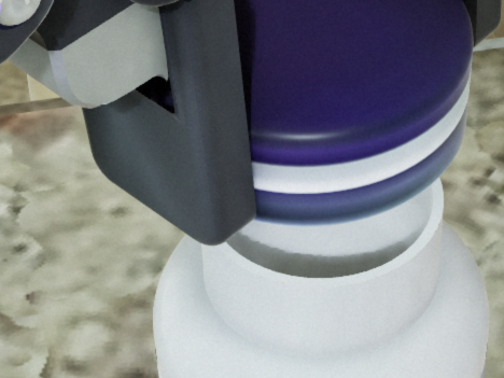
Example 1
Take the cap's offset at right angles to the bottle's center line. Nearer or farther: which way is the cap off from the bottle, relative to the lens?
Nearer
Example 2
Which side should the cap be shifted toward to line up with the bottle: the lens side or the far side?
the far side
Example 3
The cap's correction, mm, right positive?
1.6 mm
